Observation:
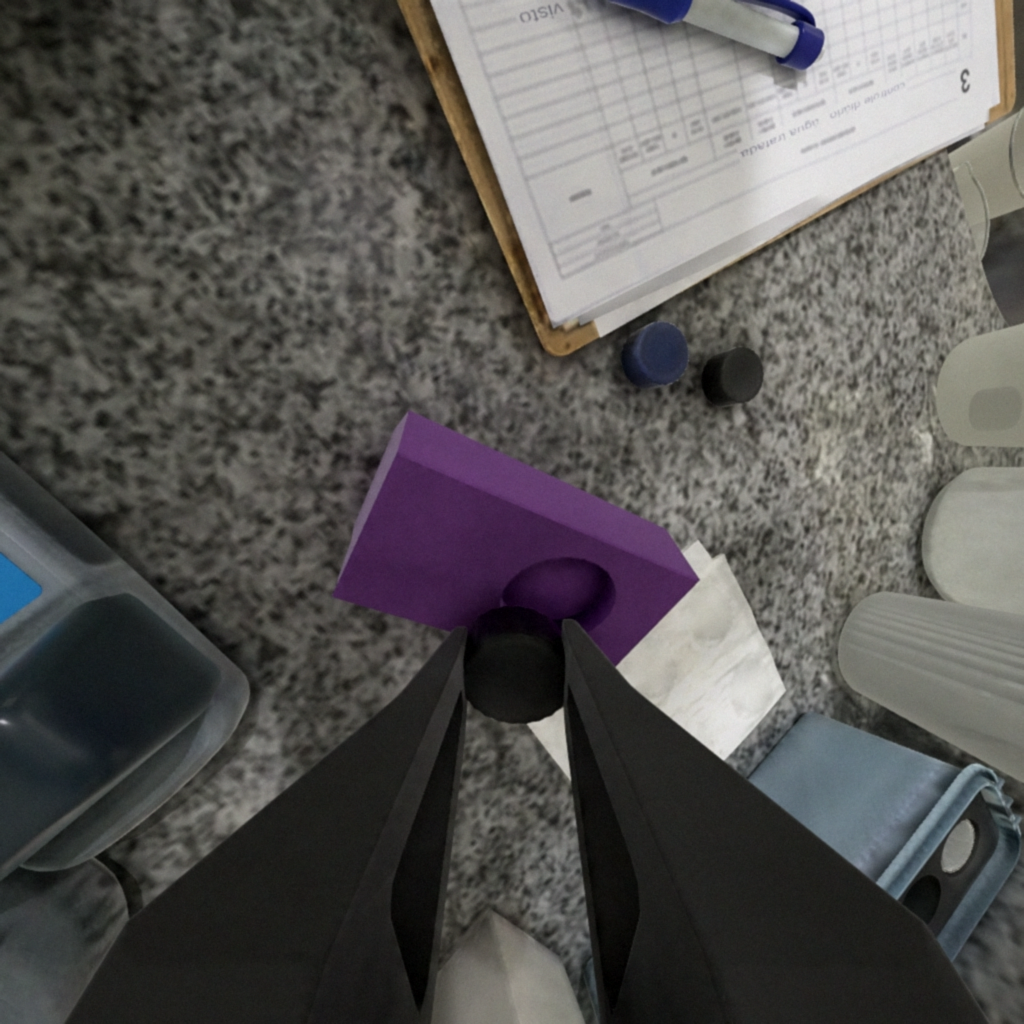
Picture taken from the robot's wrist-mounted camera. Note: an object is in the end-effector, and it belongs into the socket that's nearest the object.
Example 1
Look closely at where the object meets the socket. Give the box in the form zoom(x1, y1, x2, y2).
zoom(280, 460, 650, 830)
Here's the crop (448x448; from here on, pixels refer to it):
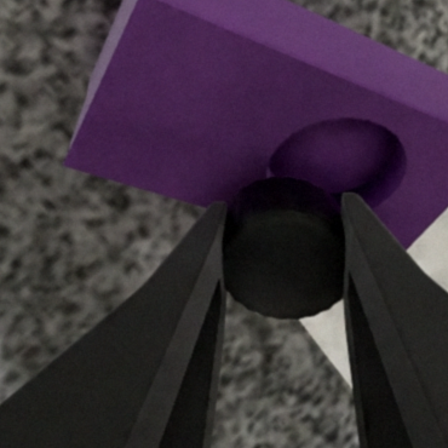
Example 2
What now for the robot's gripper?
Tilt the object's rear end 3° right and 14° farther from the camera, pivoting on its leading end. Shift the object 13.7 mm right and 5.5 mm closer to the camera. Then guide it straight in.
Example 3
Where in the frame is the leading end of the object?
(283, 227)
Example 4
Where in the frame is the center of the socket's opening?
(337, 171)
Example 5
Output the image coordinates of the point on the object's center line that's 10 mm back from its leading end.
(283, 259)
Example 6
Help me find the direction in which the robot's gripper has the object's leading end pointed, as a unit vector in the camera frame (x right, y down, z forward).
[0.00, -0.34, 0.94]
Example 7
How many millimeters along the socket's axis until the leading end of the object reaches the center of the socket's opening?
7.7 mm
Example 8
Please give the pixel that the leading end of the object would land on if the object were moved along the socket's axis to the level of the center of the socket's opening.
(280, 200)
